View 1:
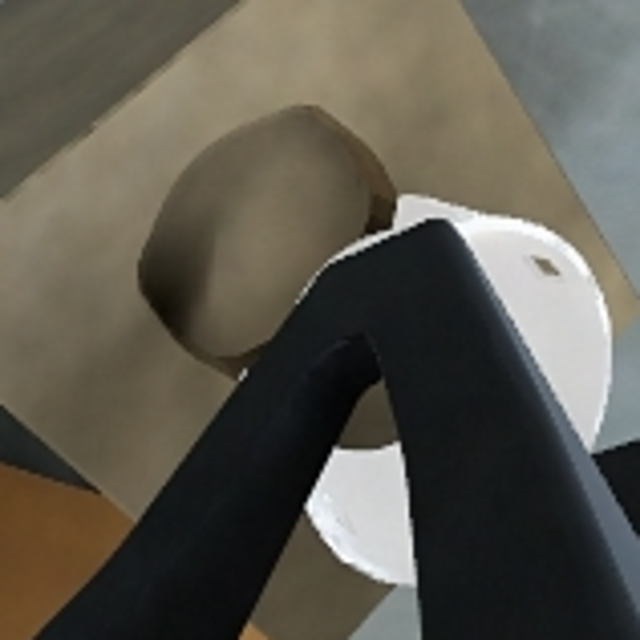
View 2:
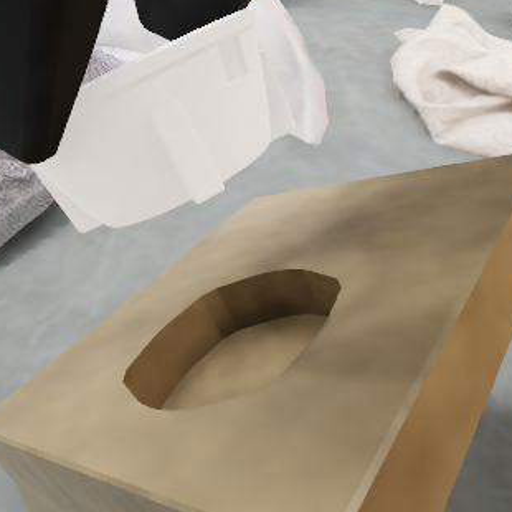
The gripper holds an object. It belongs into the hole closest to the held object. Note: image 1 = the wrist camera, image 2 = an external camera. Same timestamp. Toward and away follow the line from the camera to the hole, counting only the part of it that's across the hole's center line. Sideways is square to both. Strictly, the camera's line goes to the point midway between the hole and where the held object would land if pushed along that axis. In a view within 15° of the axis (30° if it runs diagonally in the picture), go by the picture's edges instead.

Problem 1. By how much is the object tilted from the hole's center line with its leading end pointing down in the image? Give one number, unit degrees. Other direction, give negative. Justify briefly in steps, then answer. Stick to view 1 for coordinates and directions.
Leading end at (385, 347)
10 mm back along its center line: (432, 378)
If it were straight, that would be at (431, 381)
The difference has a component of 3.4 px up in the image
At about 9.47 px/mm, that's 3.4 / 9.47 = 0.4 mm
Its rear end leans asin(0.4 / 10) = 2° that way, so its leading end points down in the image
Answer: 2
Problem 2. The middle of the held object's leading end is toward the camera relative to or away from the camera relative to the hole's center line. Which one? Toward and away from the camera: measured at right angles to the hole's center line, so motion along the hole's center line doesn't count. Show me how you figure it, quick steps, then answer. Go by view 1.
View 1: leading end at (385, 347), hole at (281, 247)
View 2: leading end at (189, 179), hole at (231, 329)
Let g be the gap along the axis, d the offset away from view 1's camera, and s the offset downward in view 1
s ≈ 2.6 mm
In view 1 it looks 16.5 mm out along the axis: 0.51 g + 0.86 d - 0.02 s = 16.5
In view 2 it looks 22.9 mm out along the axis: 0.9 g + 0.33 d - 0.3 s = 22.9
Solving: g = 24.6 mm, d = 4.7 mm
Answer: away
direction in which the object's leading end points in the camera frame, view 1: [-0.55, -0.15, 0.82]
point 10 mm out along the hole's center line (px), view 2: (204, 279)
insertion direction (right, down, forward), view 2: [0.38, 0.85, 0.37]
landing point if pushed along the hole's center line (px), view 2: (255, 311)
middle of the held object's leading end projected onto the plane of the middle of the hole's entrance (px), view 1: (294, 280)
